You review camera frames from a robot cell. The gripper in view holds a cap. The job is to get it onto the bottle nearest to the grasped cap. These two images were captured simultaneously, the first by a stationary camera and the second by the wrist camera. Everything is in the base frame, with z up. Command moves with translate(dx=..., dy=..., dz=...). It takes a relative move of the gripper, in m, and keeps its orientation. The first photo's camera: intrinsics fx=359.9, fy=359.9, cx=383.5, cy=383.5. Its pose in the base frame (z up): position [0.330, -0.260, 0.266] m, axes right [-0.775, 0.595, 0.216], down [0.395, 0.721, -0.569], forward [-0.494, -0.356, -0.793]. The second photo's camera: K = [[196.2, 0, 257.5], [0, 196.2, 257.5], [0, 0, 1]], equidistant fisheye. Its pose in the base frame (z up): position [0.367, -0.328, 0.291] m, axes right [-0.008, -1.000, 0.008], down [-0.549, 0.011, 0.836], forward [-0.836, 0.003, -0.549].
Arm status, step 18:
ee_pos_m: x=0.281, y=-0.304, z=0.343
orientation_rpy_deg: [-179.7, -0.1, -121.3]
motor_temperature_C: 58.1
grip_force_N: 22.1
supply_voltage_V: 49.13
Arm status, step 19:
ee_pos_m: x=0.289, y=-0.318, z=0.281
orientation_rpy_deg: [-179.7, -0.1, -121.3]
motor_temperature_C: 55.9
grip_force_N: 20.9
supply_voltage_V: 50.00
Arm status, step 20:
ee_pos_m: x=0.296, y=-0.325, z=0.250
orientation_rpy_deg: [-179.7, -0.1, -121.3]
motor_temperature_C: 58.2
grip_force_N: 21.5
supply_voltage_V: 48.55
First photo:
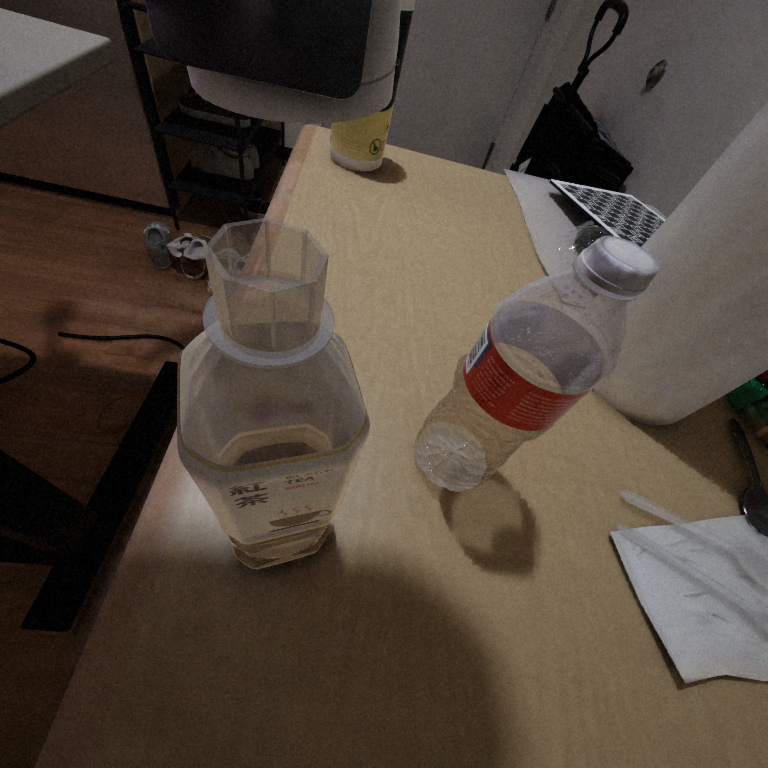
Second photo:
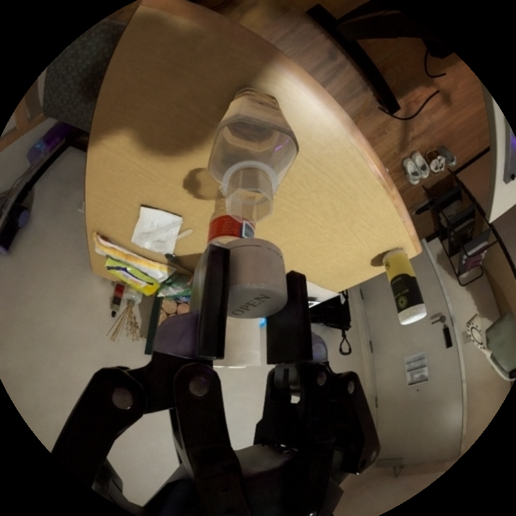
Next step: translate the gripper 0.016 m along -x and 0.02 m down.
translate(dx=-0.016, dy=0.000, dz=-0.020)
